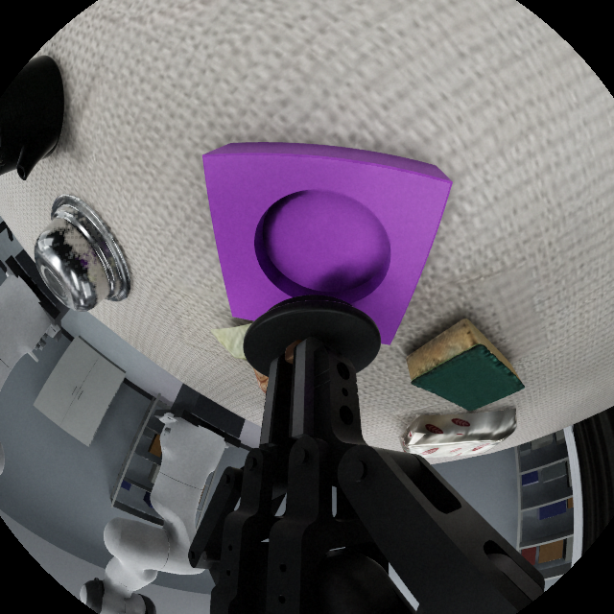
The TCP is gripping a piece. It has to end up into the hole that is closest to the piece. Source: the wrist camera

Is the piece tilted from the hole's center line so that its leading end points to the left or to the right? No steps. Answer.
Left

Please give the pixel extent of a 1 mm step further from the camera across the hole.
1.8

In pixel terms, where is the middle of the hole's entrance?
(320, 256)

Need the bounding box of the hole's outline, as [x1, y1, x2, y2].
[254, 189, 390, 306]

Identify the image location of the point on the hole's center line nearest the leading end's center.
(311, 287)

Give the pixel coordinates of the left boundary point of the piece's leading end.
(258, 328)

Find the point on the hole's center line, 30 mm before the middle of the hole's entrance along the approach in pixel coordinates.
(307, 301)

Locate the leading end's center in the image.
(311, 332)

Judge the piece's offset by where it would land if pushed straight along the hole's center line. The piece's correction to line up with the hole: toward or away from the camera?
Toward

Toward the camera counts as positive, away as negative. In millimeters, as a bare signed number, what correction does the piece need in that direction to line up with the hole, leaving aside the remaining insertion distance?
26

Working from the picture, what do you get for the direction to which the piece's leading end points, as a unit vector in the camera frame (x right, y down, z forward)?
[-0.04, -0.73, 0.68]
